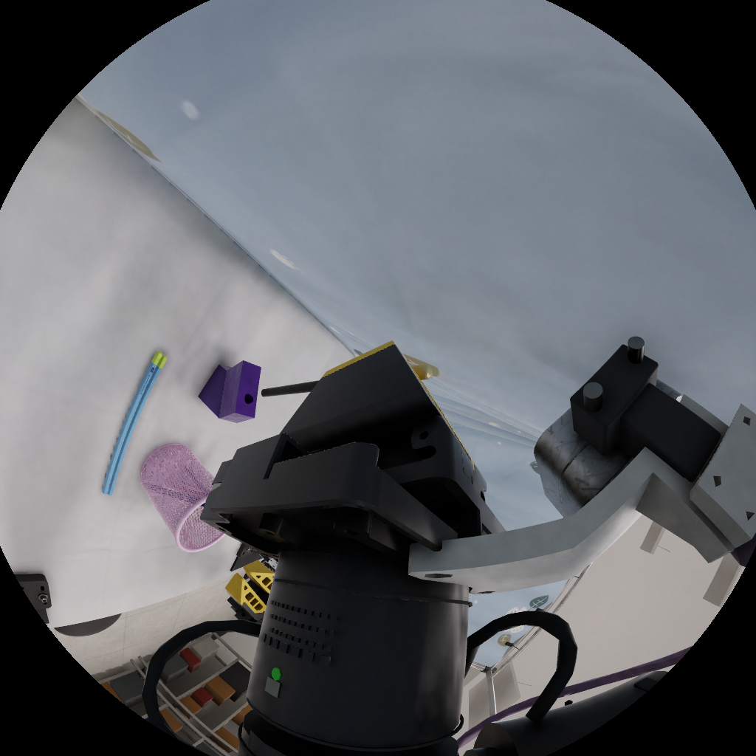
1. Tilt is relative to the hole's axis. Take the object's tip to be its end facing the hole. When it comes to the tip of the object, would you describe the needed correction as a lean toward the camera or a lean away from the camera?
Toward
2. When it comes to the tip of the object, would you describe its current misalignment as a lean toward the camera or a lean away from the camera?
Away
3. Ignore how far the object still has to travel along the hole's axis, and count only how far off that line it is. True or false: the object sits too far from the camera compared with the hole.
True
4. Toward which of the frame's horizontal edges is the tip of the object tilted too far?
Toward the top edge
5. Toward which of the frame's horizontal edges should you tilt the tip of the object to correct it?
Toward the bottom edge
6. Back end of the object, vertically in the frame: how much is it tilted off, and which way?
5.9°, down
